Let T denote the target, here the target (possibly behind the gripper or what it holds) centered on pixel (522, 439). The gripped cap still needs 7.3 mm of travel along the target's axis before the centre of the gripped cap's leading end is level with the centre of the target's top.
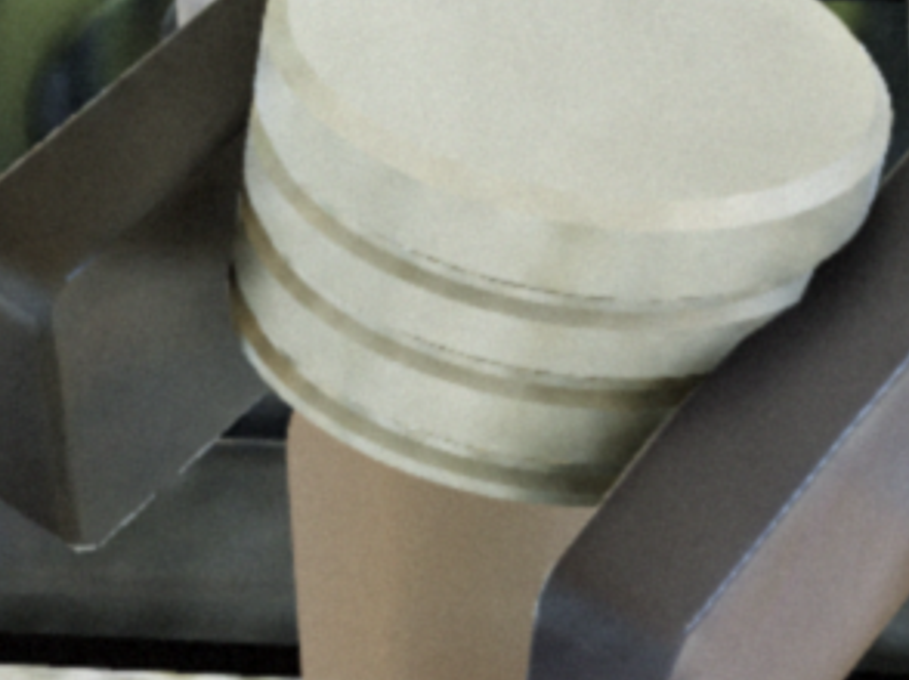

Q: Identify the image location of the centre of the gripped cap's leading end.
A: (524, 324)

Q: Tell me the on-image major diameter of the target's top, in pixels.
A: 476 px

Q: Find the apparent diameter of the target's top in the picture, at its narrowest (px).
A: 318 px

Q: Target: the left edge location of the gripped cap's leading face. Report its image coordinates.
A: (226, 283)

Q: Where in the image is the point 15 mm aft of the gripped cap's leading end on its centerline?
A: (574, 73)

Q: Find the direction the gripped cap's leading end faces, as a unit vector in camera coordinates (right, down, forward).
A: [-0.12, 0.84, 0.53]

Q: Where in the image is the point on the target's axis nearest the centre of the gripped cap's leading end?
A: (521, 333)

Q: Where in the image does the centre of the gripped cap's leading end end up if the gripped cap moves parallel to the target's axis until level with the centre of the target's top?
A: (525, 430)

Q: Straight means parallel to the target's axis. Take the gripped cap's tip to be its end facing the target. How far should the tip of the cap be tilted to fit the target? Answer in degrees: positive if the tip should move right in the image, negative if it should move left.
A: +9.9°

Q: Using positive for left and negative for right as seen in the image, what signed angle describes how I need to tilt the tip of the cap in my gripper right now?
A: -9.9°

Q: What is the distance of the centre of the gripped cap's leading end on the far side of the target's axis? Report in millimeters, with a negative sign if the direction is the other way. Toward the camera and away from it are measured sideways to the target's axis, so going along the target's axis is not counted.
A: 0.7

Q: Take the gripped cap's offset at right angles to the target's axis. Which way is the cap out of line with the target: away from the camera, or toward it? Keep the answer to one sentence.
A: It is out of line away from the camera.

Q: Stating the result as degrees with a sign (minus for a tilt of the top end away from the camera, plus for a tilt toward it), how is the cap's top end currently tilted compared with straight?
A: -5.9°

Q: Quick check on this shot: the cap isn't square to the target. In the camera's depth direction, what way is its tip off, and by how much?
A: Toward the camera, 5.9°
